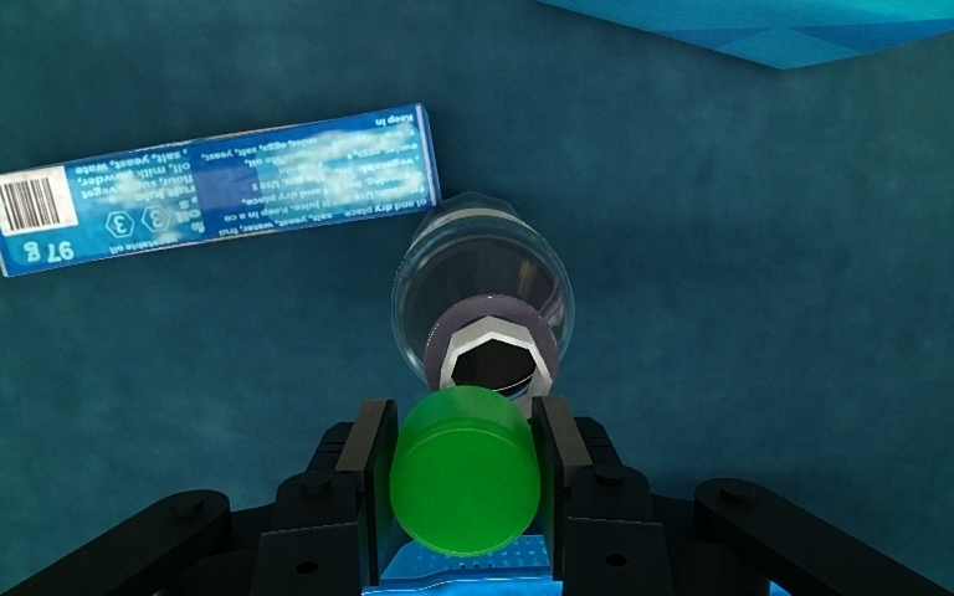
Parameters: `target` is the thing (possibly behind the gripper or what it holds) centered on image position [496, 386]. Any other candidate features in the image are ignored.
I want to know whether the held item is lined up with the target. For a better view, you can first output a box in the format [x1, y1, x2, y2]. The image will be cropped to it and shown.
[310, 236, 670, 596]
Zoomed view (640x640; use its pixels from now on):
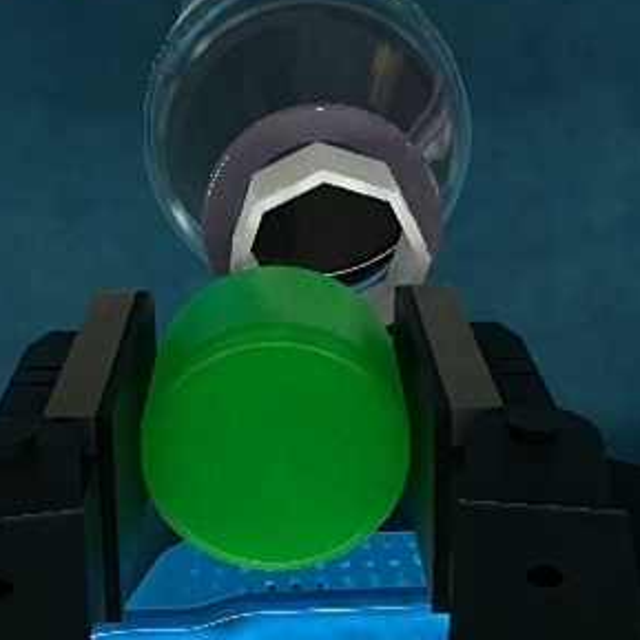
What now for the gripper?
Swing the held item's tail end 2 degrees toward the camera, pivoting on its leading end. Shift the held item 8.2 mm right and 13.0 mm toward the camera. Then push it straight on.
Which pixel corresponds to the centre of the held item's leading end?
[276, 380]
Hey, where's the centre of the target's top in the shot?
[330, 267]
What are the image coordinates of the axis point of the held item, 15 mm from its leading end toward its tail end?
[275, 438]
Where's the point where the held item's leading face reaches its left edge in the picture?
[155, 391]
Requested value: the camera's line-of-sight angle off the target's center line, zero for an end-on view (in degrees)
19 degrees
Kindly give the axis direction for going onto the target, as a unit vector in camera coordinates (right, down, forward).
[-0.03, -0.20, 0.98]
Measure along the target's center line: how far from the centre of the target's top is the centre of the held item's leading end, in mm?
3.2 mm
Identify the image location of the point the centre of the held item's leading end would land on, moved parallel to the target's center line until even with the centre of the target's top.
[276, 370]
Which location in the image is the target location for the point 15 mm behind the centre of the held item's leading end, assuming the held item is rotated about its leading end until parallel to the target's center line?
[278, 433]
